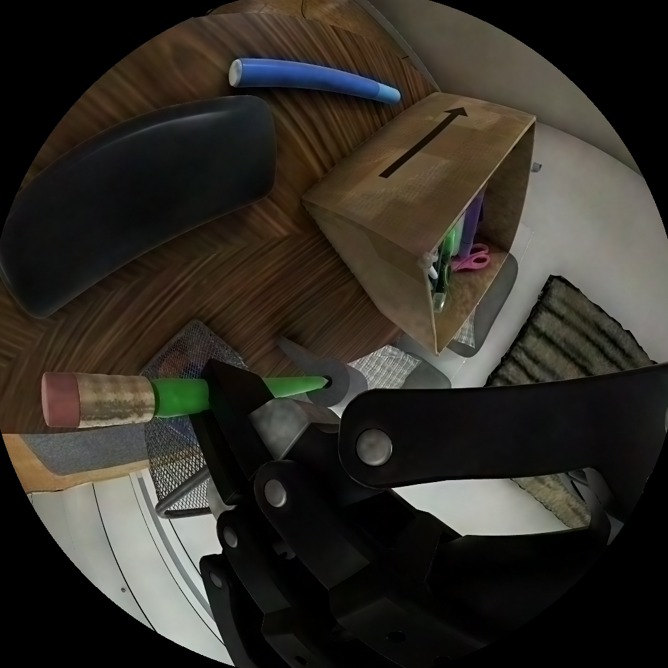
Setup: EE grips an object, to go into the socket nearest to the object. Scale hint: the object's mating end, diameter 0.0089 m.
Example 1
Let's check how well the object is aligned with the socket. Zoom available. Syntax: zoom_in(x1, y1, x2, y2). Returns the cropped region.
zoom_in(280, 320, 380, 420)
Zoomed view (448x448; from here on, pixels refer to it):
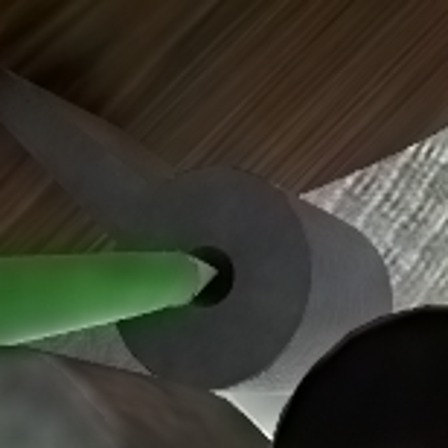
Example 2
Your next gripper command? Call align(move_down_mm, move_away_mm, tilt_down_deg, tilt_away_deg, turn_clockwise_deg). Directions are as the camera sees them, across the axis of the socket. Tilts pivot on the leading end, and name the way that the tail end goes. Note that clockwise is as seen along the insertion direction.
align(1.2, 2.5, -6, 12, 0)
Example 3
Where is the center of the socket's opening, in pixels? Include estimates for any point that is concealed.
[205, 276]
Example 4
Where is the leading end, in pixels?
[213, 271]
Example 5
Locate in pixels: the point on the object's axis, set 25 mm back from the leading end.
[173, 277]
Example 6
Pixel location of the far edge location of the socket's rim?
[179, 268]
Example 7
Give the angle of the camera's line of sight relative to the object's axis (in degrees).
15.0
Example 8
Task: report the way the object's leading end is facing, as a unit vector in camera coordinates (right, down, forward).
[0.23, 0.15, 0.96]
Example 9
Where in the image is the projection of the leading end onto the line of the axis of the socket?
[199, 274]
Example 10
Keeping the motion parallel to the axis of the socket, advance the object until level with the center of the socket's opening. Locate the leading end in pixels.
[219, 273]
